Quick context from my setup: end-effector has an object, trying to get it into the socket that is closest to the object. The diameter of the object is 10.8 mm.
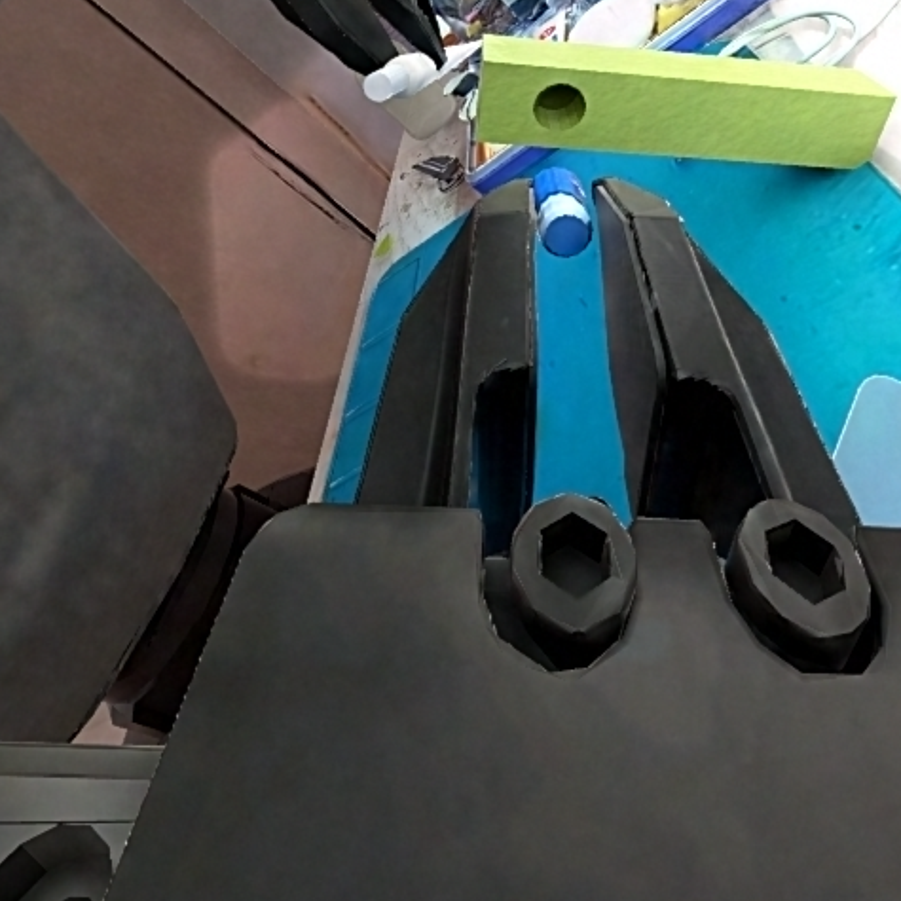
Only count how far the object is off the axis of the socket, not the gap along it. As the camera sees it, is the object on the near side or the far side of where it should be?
the far side
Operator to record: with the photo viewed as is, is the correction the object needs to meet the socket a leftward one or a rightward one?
Rightward
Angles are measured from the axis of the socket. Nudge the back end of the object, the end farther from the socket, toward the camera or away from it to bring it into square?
Away from it
